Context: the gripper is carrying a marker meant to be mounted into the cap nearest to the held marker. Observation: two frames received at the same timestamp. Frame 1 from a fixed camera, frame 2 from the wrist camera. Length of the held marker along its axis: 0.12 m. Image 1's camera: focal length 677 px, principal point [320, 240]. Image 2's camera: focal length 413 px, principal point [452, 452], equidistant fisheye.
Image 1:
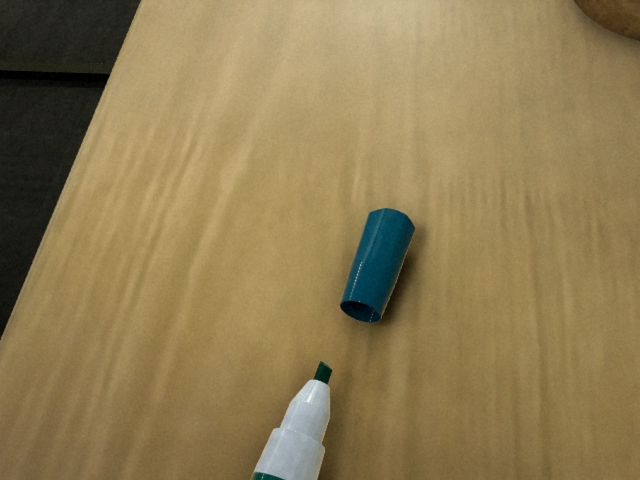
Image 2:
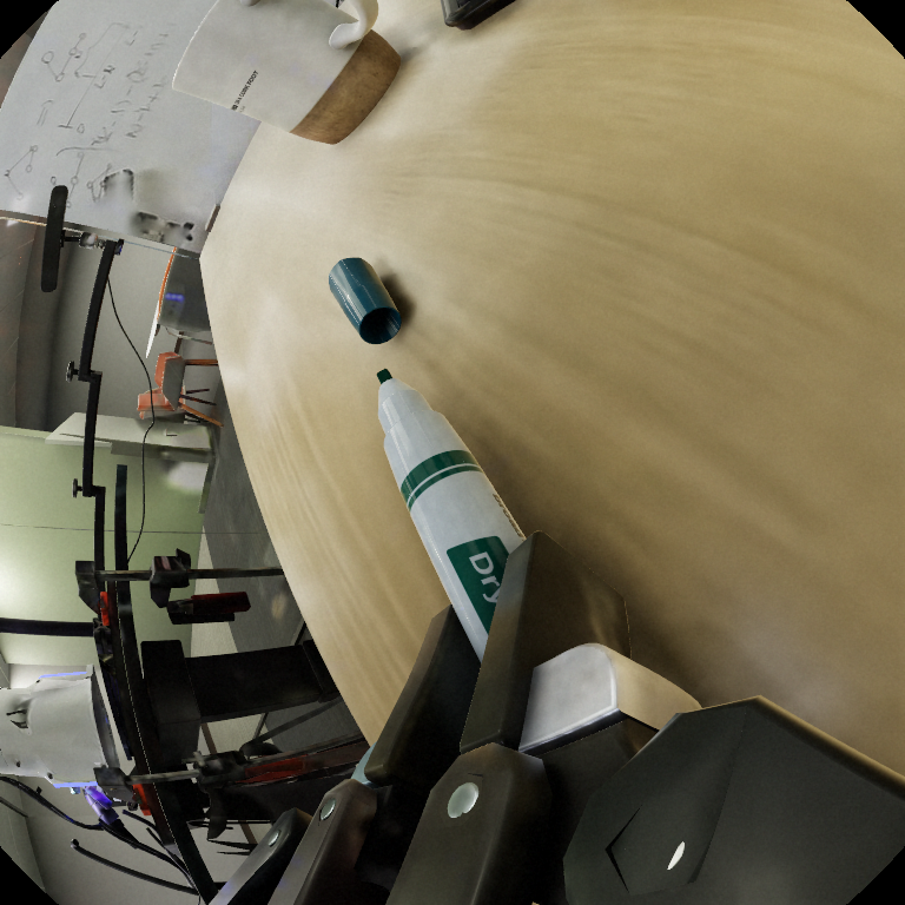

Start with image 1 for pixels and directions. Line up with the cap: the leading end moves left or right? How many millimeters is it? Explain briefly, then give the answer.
Leading end at [326, 362], cap at [360, 311]
Gap along the axis ≈ 21.3 mm
Pushed straight in, it lands at [348, 301]
Its miss has a component of 14.7 px left
Scale that way ≈ 3.18 px/mm
Offset = 14.7 / 3.18 = 4.6 mm
So: 4.6 mm right

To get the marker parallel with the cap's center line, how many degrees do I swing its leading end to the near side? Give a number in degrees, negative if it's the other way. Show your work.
If it were straight, the marker would be seen about 70° from end-on
It's seen about 70° from end-on
Its rear end leans 70 - 70 = 0°
So: 0

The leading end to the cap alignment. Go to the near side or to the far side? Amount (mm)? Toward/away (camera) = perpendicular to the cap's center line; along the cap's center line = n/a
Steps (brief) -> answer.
Image 1: leading end at [326, 362], cap at [360, 311]
Image 2: leading end at [382, 372], cap at [380, 326]
Let g be the gap along the axis, d the offset away from image 1's camera, and s the offset to the right in image 1
s ≈ -4.6 mm
In image 1 it looks 17.4 mm out along the axis: 0.91 g + 0.42 d = 17.4
In image 2 it looks 10.9 mm out along the axis: 0.61 g + 0.74 d - 0.28 s = 10.9
Solving: g = 21.2 mm, d = -4.5 mm
So: 4.5 mm to the far side
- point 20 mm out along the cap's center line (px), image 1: [340, 368]
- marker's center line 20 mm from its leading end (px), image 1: [303, 425]
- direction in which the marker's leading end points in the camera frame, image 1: [0.33, -0.80, 0.50]
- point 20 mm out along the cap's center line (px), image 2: [403, 364]
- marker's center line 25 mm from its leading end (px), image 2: [418, 439]
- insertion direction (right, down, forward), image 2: [-0.44, -0.73, 0.53]
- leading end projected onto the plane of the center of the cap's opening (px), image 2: [360, 330]
